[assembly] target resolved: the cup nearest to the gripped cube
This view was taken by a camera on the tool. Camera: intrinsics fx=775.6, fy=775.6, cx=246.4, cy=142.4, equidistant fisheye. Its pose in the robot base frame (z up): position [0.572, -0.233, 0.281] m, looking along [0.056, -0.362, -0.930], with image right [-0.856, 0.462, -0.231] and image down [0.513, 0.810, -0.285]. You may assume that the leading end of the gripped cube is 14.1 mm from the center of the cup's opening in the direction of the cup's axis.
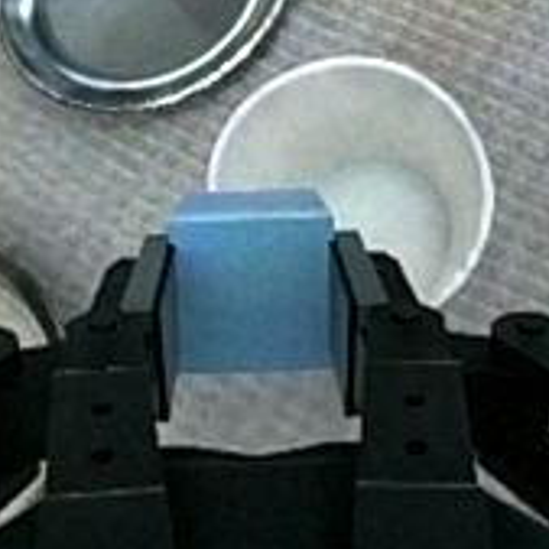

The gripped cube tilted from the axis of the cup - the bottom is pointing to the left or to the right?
Left
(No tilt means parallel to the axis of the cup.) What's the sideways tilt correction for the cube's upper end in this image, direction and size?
Left, 13°
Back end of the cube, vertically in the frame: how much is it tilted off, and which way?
21°, down
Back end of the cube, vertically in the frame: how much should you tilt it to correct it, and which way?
21°, up
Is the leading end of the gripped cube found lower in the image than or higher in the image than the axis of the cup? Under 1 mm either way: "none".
Lower
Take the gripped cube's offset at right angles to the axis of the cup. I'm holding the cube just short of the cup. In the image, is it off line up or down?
down
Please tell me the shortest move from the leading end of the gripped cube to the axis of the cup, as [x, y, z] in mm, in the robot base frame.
[-27.6, -5.1, 0.0]
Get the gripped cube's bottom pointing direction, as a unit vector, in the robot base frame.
[0.02, -0.42, -0.91]
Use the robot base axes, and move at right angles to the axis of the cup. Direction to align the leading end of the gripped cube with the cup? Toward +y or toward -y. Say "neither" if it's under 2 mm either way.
-y
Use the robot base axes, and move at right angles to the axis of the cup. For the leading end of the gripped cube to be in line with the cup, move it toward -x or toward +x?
-x
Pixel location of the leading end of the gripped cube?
[251, 255]
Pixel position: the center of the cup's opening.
[345, 192]
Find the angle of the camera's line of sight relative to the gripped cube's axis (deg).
13
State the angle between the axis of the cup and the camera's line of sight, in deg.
14
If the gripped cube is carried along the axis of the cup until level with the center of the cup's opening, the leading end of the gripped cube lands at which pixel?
[264, 263]
